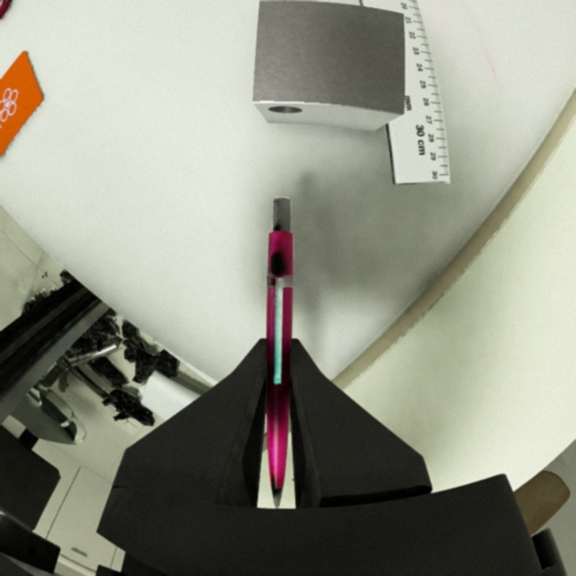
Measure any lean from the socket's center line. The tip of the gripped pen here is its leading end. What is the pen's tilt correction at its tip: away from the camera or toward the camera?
The tip needs 18.1° toward the camera.
